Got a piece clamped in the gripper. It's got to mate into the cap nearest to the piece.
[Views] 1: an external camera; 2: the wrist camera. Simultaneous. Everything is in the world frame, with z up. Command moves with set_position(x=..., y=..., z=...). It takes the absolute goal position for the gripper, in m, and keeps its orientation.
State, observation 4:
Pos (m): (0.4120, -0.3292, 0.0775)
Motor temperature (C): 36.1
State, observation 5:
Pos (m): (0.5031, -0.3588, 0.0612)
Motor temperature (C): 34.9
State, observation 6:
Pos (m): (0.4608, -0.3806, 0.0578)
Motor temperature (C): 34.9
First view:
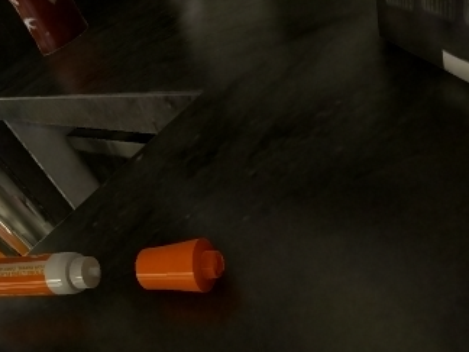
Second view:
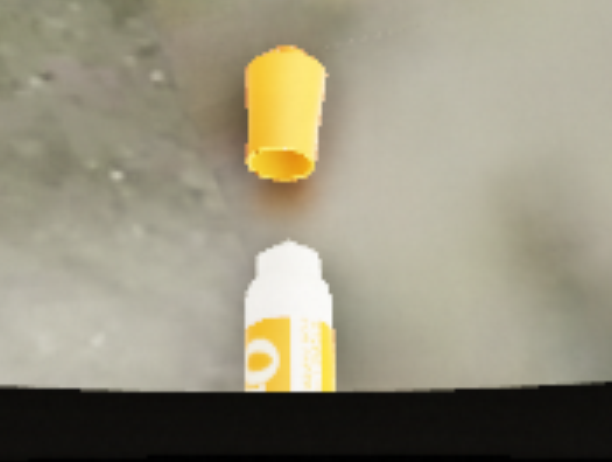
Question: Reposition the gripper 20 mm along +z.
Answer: set_position(x=0.4608, y=-0.3806, z=0.0778)
